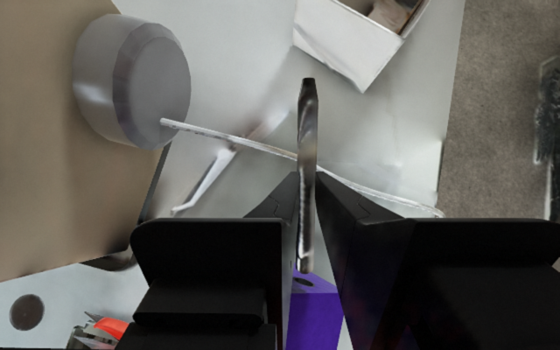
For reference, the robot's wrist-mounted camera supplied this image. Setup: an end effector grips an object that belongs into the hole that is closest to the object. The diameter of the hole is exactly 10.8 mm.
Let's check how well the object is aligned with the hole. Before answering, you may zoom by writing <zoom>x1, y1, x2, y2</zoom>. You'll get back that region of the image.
<zoom>240, 210, 340, 310</zoom>
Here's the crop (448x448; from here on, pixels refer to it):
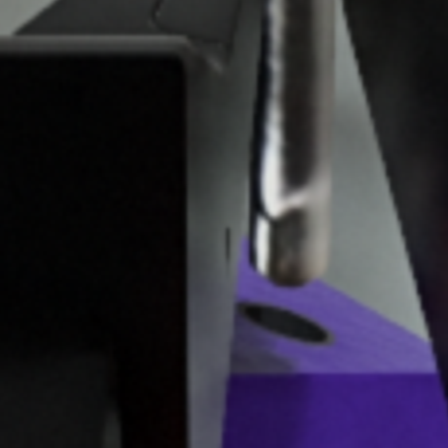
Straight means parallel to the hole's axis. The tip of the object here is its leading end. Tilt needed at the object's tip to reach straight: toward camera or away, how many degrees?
Toward, 21°
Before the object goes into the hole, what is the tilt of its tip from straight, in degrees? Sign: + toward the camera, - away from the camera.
-21°
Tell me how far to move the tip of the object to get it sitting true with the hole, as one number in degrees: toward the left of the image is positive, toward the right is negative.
11°
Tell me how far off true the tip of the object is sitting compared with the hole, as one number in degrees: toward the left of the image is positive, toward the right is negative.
-11°
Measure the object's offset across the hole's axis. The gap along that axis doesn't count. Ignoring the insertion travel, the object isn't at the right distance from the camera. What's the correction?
Move it farther from the camera.
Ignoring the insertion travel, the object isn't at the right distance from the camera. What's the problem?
It's too close to the camera.
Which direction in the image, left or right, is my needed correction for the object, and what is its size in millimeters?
Right, 1.2 mm
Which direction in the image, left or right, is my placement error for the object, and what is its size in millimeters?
Left, 1.2 mm
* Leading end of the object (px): (288, 273)
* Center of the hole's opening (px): (285, 322)
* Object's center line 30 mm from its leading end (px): (292, 43)
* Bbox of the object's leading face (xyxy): [252, 252, 323, 296]
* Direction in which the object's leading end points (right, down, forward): [0.00, 0.99, 0.16]
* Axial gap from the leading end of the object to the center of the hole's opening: 6.9 mm
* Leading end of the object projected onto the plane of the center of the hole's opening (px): (274, 330)
